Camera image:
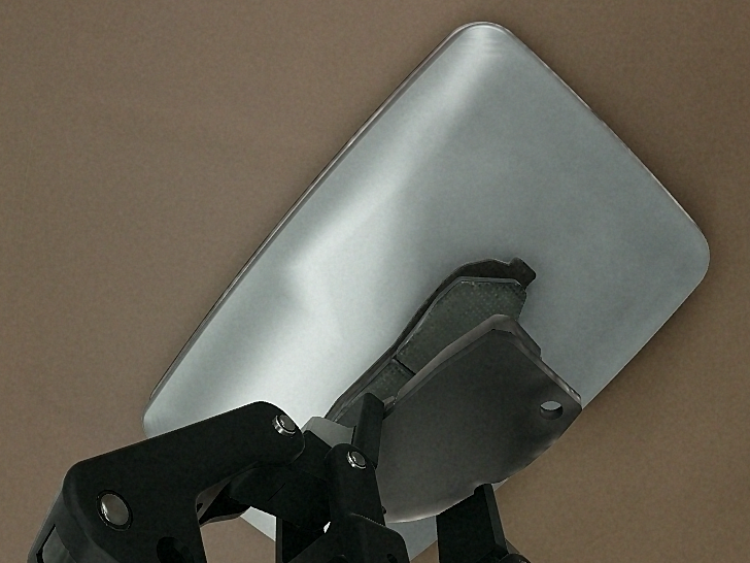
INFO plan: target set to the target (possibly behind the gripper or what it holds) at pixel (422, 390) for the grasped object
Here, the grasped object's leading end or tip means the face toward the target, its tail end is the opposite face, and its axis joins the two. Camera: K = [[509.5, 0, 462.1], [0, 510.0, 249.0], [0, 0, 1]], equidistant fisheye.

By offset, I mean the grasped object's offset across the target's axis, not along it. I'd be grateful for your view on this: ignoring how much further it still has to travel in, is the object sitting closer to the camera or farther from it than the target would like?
closer
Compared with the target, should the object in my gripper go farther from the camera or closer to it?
It should go farther from the camera.
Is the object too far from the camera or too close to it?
Too close to the camera, by 5 mm.
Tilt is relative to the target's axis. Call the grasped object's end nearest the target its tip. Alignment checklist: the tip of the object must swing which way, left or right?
left
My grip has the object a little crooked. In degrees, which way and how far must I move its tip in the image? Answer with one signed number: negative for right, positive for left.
11°
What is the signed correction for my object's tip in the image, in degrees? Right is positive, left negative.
-11°
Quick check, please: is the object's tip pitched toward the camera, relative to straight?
Yes
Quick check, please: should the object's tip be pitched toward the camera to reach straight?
No
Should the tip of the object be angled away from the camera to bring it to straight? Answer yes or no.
yes
